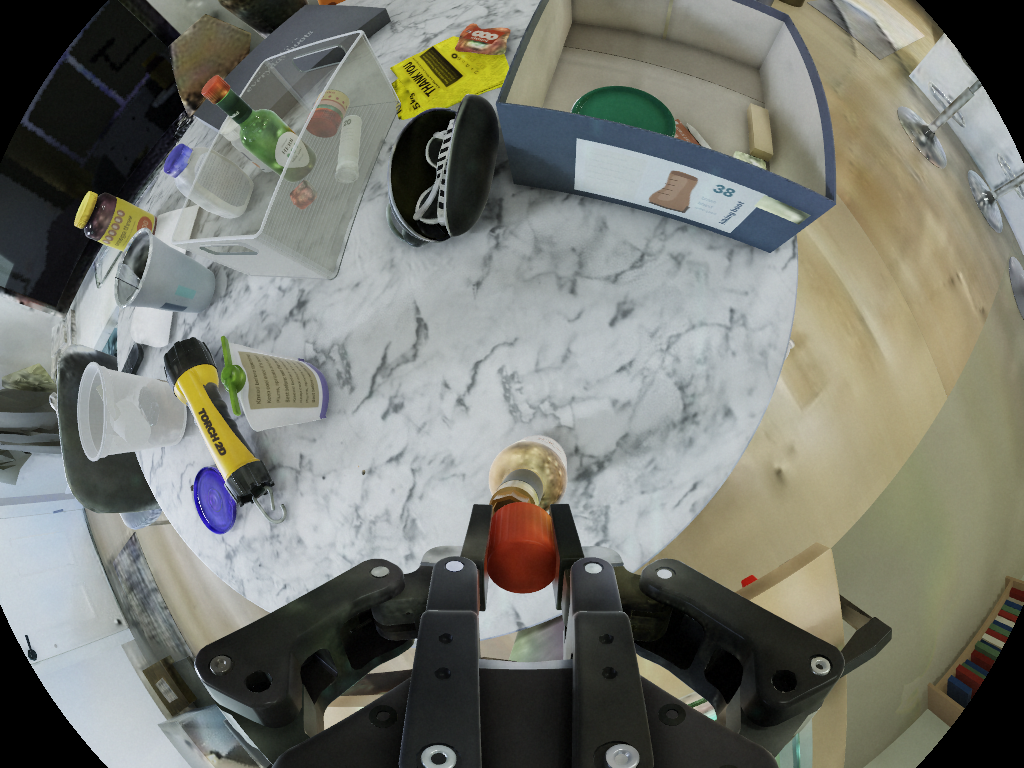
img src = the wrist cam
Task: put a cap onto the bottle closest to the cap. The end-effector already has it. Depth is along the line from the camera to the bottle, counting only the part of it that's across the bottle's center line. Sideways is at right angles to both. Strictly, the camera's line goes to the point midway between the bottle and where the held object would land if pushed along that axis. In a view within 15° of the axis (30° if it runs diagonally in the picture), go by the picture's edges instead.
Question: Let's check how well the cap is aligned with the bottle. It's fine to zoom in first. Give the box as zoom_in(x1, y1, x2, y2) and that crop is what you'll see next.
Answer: zoom_in(470, 460, 600, 590)
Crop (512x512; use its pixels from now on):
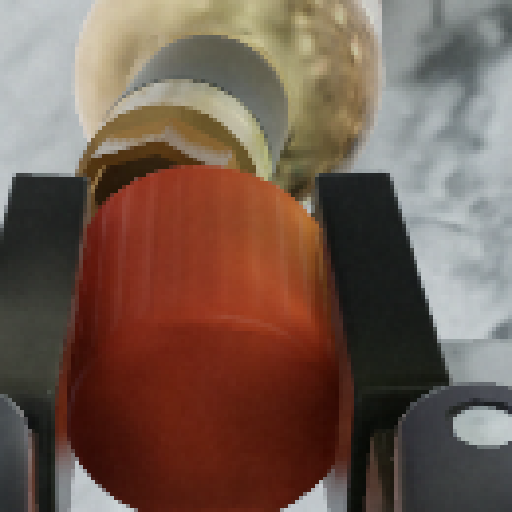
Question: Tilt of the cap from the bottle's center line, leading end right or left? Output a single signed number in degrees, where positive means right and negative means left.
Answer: -10
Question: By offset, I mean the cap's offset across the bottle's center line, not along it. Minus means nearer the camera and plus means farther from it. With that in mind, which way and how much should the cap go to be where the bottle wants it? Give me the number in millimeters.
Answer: +3.0 mm
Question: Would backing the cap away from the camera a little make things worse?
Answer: No
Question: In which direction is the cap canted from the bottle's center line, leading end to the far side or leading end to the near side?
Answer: near side
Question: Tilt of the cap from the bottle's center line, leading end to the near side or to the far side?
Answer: near side
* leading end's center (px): (205, 274)
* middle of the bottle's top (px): (151, 229)
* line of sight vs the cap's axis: 32 degrees
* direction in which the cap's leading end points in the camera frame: [0.03, -0.17, 0.98]
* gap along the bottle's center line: 16.2 mm
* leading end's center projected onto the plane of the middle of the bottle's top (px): (221, 227)
